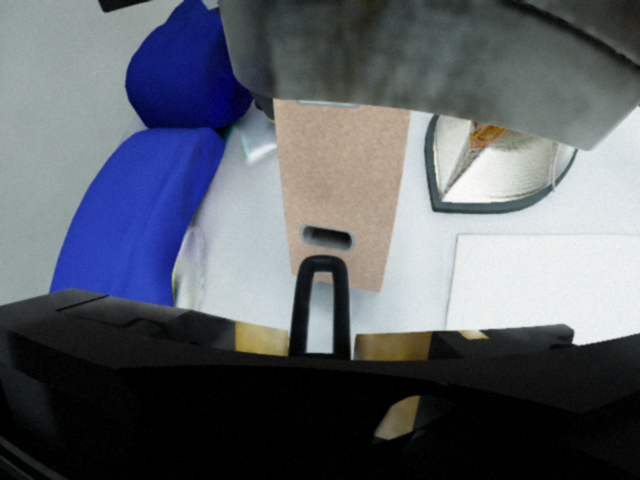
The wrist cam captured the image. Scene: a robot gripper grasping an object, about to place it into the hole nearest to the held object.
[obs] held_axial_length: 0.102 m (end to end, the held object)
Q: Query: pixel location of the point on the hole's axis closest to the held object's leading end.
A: (315, 266)

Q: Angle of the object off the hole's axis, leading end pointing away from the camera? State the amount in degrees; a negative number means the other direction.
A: -6

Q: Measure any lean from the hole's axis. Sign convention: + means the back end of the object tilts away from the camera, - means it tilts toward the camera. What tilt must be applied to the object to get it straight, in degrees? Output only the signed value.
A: -6

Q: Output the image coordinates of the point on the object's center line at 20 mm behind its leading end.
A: (321, 303)

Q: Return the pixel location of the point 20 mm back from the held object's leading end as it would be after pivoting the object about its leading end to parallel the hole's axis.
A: (308, 296)

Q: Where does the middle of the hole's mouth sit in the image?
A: (327, 238)

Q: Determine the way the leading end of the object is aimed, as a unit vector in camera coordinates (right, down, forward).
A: [0.04, -0.79, 0.61]

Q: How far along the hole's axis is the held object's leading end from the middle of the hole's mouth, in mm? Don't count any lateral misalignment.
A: 17.5 mm

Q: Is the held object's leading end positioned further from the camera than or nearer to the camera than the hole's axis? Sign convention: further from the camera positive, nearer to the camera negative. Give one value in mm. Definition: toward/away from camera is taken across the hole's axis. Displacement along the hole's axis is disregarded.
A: -6.8

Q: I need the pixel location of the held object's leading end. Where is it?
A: (323, 257)
